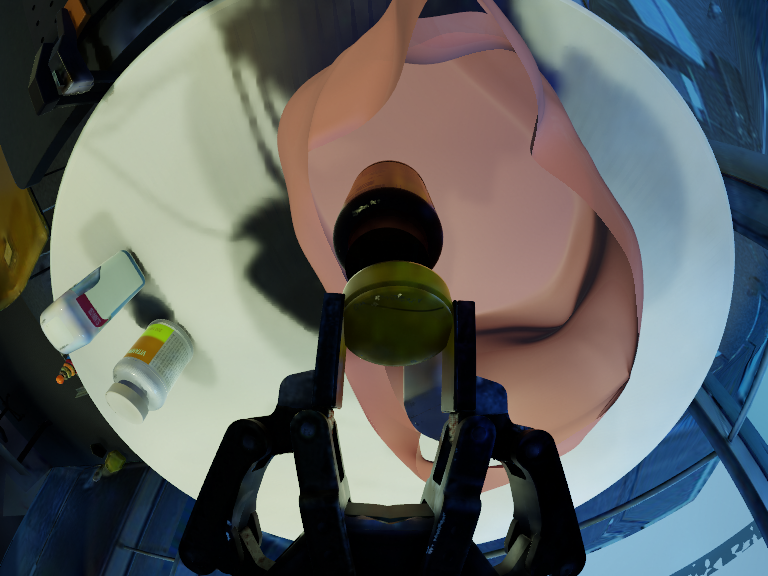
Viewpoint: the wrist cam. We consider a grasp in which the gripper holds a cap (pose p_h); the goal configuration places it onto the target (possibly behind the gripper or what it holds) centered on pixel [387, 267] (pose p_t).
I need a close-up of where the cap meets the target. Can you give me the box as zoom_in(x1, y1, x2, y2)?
zoom_in(260, 210, 470, 420)
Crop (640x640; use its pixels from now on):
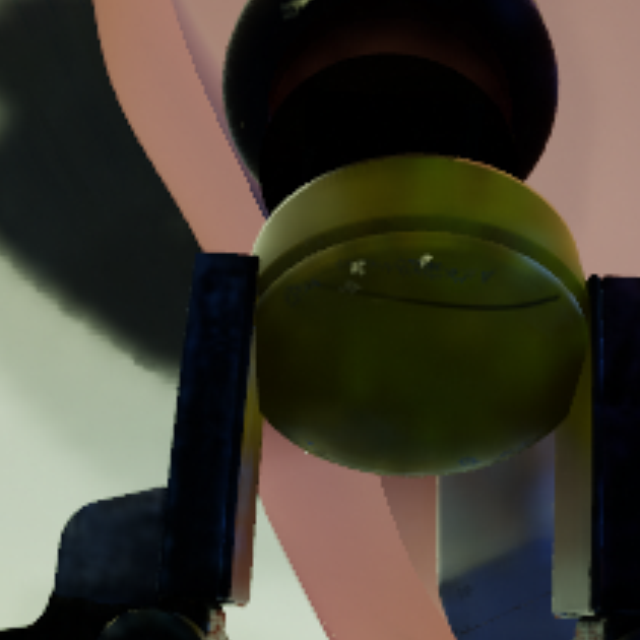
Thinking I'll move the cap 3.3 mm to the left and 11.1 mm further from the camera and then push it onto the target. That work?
Not yet. That move goes the wrong way. Swing the cap's rear end 12° nearer to the camera, pivoting on its leading end. Shift the cap 3.3 mm to the left and 11.1 mm nearer to the camera. Then slide it straight on.
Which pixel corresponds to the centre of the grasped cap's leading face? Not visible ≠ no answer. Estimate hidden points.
(415, 287)
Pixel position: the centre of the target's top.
(388, 175)
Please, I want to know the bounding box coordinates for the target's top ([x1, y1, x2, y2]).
[259, 53, 518, 285]
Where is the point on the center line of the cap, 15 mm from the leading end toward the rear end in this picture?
(416, 382)
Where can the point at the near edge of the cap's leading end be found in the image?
(417, 153)
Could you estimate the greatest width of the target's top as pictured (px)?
260 px
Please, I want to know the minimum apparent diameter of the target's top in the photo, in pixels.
232 px
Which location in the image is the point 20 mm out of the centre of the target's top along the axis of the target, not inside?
(386, 261)
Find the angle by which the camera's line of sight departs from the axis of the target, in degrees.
27°
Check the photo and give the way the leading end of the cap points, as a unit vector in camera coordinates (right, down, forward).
[0.01, -0.66, 0.75]
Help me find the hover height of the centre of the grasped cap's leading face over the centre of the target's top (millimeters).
7.8 mm
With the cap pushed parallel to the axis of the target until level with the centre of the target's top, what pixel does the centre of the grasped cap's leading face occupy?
(414, 254)
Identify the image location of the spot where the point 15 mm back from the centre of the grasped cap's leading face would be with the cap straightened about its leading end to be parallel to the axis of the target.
(416, 362)
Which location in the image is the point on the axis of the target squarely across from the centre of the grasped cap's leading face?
(387, 206)
